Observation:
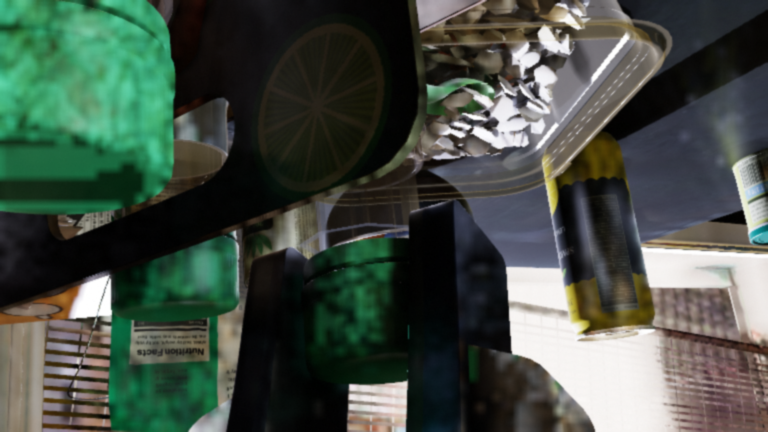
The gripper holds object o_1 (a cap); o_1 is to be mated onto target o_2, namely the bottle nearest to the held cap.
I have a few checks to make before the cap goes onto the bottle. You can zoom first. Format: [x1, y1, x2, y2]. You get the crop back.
[220, 142, 510, 432]
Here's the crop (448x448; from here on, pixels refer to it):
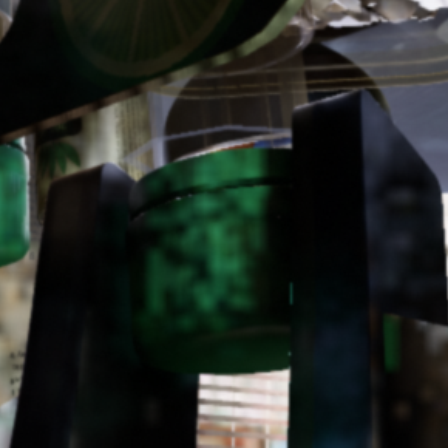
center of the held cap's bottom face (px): [243, 190]
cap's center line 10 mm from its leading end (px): [251, 280]
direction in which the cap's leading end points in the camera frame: [-0.08, -0.91, 0.40]
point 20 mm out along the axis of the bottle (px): [235, 340]
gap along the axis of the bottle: 4 mm
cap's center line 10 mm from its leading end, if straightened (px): [253, 282]
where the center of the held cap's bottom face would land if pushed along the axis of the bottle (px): [240, 155]
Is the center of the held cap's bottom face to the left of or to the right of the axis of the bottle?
right
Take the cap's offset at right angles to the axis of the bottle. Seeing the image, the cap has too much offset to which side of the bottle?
The right
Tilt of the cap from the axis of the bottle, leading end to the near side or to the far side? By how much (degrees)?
7.1° to the far side
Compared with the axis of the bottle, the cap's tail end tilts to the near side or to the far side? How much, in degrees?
7.1° to the near side
